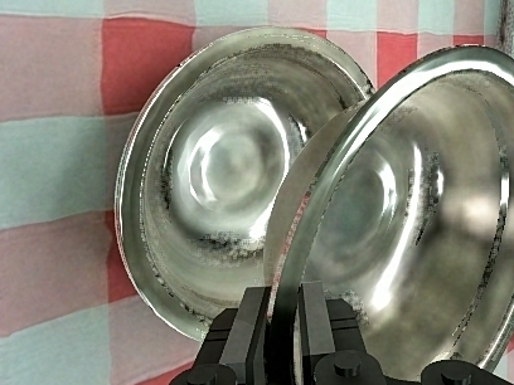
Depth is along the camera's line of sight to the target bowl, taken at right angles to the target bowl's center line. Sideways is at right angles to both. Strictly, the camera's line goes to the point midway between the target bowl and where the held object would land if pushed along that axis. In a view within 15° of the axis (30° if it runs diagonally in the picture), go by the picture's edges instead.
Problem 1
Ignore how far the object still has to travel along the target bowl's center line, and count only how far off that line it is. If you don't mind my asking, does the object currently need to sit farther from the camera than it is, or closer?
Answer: closer
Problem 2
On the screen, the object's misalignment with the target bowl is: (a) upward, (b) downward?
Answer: (b) downward
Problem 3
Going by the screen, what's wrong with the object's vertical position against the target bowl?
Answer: It's low
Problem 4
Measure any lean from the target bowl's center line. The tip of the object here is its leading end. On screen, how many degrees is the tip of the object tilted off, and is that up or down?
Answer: 6°, up
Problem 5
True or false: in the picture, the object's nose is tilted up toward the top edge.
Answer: True
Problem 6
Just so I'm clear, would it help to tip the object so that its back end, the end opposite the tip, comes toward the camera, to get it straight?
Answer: Yes
